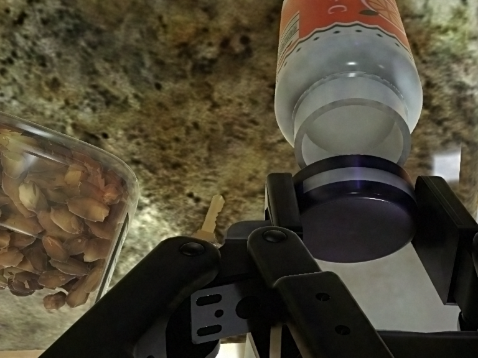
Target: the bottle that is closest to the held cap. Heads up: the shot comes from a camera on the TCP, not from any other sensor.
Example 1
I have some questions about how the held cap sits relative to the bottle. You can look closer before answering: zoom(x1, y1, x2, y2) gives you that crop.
zoom(188, 0, 478, 290)
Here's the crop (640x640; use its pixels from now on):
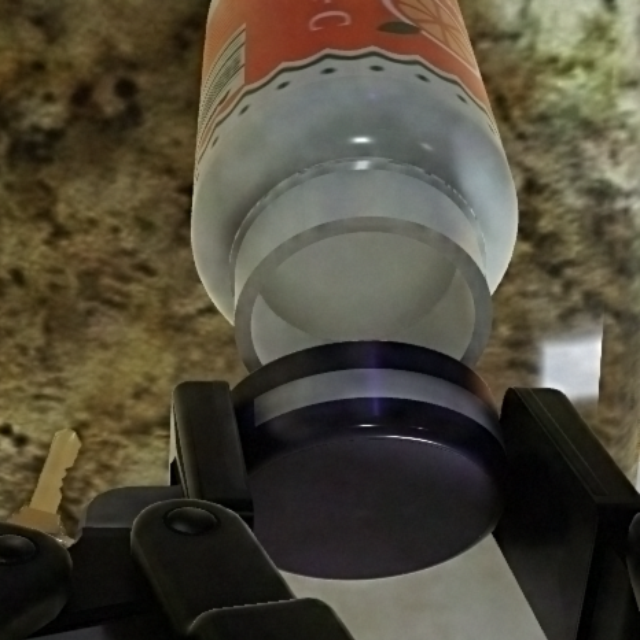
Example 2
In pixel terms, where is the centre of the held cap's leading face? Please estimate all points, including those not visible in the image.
[352, 427]
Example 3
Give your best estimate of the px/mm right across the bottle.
7.2
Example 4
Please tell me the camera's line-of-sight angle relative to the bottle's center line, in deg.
36
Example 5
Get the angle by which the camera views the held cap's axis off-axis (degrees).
54
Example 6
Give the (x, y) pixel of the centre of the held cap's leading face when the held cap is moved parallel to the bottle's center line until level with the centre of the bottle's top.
[349, 393]
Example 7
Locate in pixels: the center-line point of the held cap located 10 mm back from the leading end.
[358, 485]
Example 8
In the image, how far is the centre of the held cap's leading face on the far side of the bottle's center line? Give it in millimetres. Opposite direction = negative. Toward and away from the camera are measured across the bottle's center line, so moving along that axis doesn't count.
12.1
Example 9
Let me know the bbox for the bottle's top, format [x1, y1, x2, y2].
[232, 215, 492, 422]
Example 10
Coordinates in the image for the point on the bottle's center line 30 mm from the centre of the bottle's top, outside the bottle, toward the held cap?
[377, 470]
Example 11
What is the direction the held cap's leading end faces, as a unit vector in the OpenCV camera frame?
[0.04, -0.79, 0.61]
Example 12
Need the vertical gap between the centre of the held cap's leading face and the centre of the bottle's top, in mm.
7.6
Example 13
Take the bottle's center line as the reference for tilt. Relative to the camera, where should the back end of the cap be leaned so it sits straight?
Toward the camera
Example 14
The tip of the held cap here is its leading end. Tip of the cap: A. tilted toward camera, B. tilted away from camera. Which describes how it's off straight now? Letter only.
A
